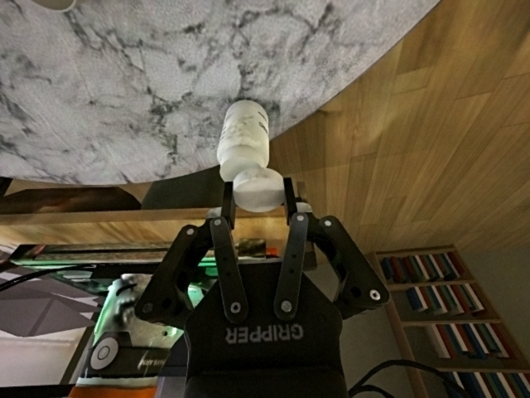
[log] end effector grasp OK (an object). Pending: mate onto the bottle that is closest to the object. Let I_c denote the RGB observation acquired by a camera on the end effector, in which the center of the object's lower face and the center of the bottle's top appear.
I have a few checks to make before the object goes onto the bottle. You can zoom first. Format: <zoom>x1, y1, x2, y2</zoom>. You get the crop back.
<zoom>210, 120, 330, 240</zoom>
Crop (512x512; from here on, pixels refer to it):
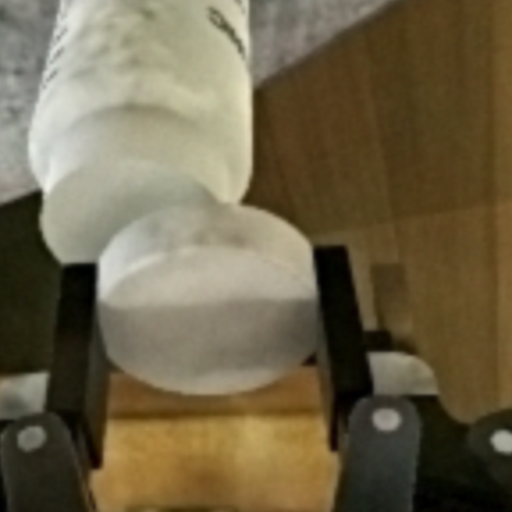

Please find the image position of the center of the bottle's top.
(135, 231)

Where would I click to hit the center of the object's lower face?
(209, 283)

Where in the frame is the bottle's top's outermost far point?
(134, 293)

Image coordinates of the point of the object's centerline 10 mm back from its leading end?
(209, 320)

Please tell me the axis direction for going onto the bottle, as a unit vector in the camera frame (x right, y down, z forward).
[0.00, -0.79, 0.62]

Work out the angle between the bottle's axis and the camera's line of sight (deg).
44.9°

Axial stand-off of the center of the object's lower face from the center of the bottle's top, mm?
12.6 mm

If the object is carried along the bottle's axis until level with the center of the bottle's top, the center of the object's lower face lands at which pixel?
(210, 241)

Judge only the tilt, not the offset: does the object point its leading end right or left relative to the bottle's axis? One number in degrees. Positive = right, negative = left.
-1.4

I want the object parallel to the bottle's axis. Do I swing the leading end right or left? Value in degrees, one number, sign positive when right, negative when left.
1.4
